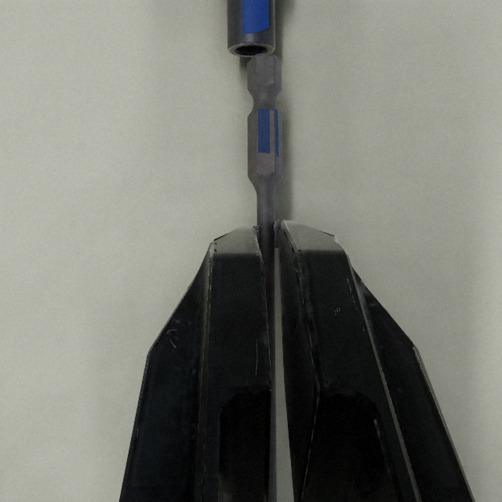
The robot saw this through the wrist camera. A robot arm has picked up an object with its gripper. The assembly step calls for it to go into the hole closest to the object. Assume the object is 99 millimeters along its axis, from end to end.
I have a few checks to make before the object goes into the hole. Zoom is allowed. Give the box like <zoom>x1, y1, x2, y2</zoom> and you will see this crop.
<zoom>160, 0, 410, 250</zoom>
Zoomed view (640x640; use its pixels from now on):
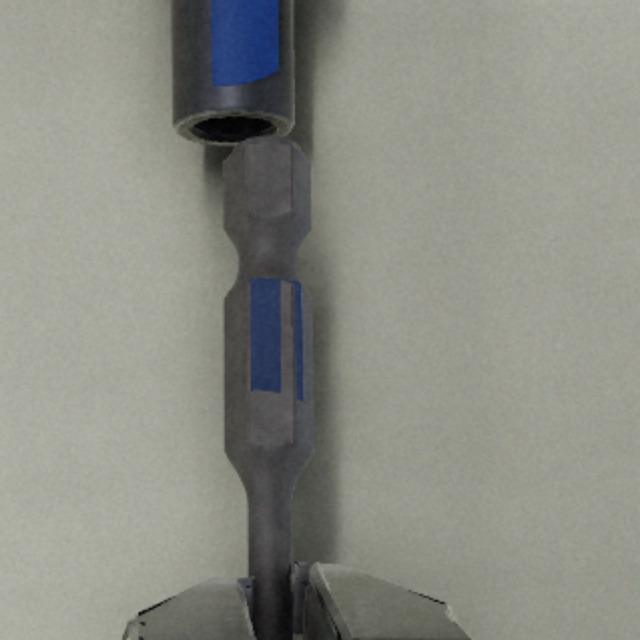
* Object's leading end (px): (266, 151)
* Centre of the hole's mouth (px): (233, 129)
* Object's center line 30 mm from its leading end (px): (269, 510)
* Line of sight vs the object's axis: 62°
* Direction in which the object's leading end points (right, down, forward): [0.00, -0.99, 0.16]
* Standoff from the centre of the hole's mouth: 3 mm
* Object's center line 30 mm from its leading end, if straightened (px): (271, 521)
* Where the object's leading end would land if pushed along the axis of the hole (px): (266, 111)

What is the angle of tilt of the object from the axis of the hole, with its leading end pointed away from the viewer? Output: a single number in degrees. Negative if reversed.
13

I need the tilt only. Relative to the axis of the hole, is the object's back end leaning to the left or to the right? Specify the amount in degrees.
0°

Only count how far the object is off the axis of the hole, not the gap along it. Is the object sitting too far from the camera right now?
No

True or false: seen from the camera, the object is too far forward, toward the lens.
True
